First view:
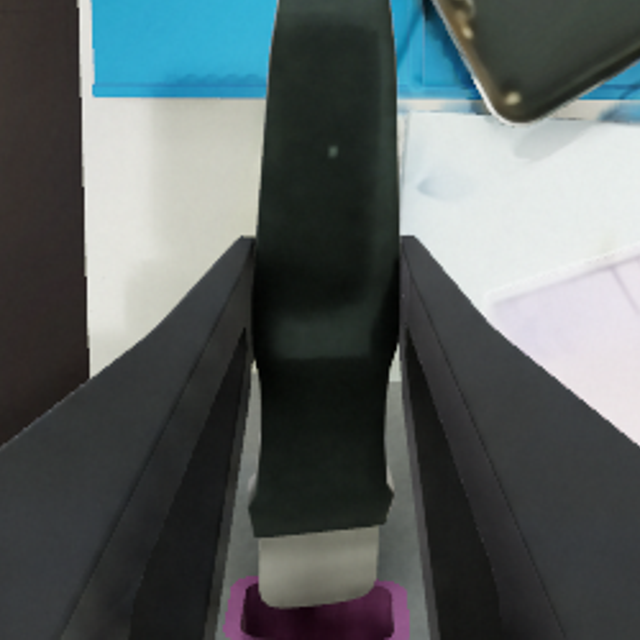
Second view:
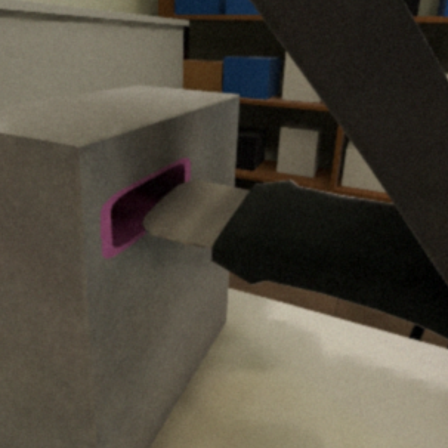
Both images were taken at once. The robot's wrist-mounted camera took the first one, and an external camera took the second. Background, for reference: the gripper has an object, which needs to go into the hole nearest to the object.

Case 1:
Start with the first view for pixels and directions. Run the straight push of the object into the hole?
No. Roll the object 8° clockwise, as seen from its rear end. Then guide it straight in.
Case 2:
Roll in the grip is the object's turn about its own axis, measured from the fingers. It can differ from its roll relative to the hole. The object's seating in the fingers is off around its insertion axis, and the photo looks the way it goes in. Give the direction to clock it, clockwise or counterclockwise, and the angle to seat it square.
clockwise, 6°
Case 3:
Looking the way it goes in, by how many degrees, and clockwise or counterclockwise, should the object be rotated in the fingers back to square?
It should be rotated 6° clockwise back to square.
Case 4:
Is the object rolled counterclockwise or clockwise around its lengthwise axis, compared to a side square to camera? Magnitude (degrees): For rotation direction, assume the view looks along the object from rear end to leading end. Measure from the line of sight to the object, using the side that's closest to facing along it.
6° counterclockwise
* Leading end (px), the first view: (318, 603)
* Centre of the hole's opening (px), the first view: (318, 610)
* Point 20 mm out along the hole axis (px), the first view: (322, 511)
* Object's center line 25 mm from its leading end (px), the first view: (321, 477)
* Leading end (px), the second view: (161, 200)
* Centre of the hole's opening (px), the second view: (153, 201)
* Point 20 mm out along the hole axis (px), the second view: (246, 221)
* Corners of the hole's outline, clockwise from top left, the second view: (110, 201), (185, 160), (184, 201), (112, 253)
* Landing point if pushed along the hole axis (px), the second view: (153, 199)
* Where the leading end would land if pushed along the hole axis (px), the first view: (317, 612)
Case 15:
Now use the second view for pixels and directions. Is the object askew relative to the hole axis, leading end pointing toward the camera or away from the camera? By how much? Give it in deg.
1° toward
